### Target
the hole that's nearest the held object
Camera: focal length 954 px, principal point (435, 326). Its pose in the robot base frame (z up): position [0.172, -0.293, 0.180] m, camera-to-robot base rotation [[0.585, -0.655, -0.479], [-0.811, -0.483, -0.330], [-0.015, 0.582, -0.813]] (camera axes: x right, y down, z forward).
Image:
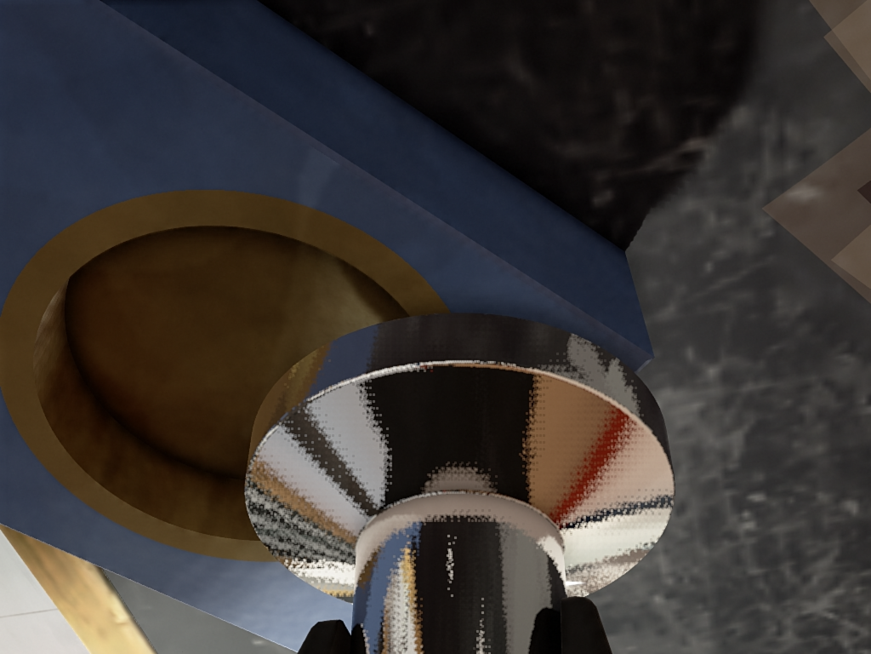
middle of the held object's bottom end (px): (458, 463)
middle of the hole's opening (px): (240, 402)
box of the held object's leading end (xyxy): [251, 312, 667, 575]
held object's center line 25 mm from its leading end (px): (460, 630)
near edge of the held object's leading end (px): (501, 314)
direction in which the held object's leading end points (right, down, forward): [0.01, -0.69, 0.73]
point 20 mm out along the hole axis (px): (213, 496)
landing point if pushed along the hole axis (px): (458, 385)
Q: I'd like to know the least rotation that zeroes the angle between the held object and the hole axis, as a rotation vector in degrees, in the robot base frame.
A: [-5, 6, 0]
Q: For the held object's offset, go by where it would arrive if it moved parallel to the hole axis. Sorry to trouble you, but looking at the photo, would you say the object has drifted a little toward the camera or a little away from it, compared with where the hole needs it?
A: toward
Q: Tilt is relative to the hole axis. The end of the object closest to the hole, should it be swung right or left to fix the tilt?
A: It should be swung right.
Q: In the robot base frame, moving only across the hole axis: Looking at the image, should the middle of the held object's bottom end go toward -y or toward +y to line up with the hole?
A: +y
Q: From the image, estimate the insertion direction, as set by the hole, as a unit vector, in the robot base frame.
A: [0.00, 0.00, -1.00]
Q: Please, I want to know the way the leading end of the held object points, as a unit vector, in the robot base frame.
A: [0.11, 0.08, -0.99]
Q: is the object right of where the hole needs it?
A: yes
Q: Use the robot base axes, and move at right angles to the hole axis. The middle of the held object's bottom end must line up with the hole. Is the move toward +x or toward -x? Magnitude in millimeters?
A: -x, 22.8 mm
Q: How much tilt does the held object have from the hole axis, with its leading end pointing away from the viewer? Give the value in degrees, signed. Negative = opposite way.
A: -7.8
